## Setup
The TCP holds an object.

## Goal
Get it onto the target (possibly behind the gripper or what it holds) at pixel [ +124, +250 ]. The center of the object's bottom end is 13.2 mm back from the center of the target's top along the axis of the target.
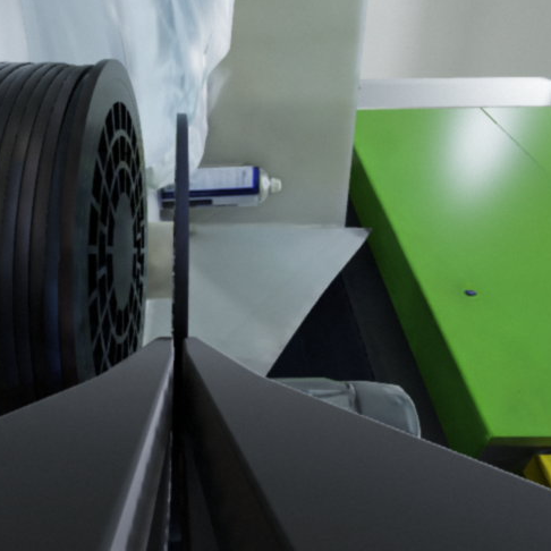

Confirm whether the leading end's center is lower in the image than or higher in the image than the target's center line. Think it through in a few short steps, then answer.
Leading end at [172, 306], target at [124, 250]
Gap along the axis ≈ 13.2 mm
Pushed straight on, it lands at [121, 306]
Its miss has a component of 56.4 px down in the image
Scale that way ≈ 3.84 px/mm
Offset = 56.4 / 3.84 = 14.7 mm
Answer: lower
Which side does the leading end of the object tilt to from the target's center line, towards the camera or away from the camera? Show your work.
If it were straight, the object would be seen about 86° from end-on
It's seen about 90° from end-on
Its back end leans 90 - 86 = 4° away from the camera, so its leading end points towards the camera
Answer: towards
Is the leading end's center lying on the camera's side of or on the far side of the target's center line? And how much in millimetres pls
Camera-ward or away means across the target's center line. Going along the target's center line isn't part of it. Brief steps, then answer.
Leading end at [172, 306], target at [124, 250]
Gap along the axis ≈ 13.2 mm
Pushed straight on, it lands at [121, 306]
Its miss has a component of 1.1 px towards the camera
Scale that way ≈ 0.66 px/mm
Offset = 1.1 / 0.66 = 1.7 mm
Answer: camera's side, 1.7 mm
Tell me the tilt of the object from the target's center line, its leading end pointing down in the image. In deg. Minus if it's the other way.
-1
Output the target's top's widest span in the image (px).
404 px
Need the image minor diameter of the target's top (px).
74 px
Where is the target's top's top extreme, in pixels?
[128, 73]
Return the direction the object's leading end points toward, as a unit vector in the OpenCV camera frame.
[-1.00, -0.02, -0.06]
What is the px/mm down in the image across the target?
3.7
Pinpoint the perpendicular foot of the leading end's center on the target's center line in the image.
[173, 250]
